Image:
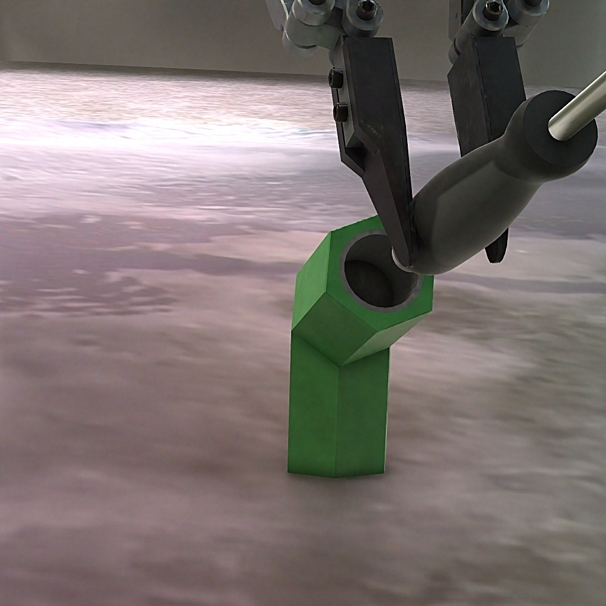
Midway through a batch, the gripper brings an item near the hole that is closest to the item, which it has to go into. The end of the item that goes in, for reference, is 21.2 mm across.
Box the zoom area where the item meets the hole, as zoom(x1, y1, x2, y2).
zoom(260, 90, 530, 360)
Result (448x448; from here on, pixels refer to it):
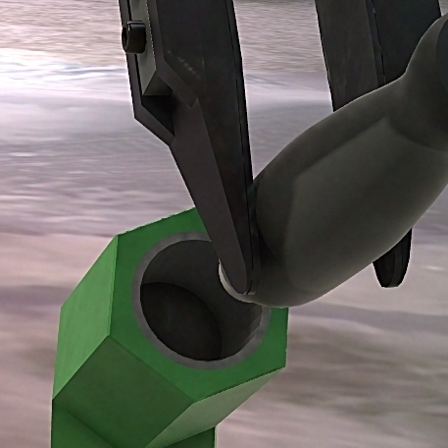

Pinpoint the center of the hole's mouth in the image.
(201, 299)

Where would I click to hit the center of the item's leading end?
(246, 273)

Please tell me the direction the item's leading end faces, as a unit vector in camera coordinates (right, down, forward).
[-0.25, 0.24, 0.94]

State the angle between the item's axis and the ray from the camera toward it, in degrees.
25

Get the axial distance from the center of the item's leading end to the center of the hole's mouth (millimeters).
14.7

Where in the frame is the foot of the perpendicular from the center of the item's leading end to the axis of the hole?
(228, 271)

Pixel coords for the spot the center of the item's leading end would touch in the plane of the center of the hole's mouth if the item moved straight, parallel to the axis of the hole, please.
(219, 301)

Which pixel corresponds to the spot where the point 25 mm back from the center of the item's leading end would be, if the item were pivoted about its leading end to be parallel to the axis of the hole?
(298, 221)

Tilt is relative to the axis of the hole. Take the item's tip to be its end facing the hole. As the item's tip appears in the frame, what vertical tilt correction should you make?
Tip tilted down

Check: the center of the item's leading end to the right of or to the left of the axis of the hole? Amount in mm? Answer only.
3.4 mm right

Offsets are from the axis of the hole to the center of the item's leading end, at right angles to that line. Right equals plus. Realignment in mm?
-3.4 mm

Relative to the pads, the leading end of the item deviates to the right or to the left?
left

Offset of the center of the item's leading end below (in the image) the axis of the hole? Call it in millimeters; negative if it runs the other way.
0.0

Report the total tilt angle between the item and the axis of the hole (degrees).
3
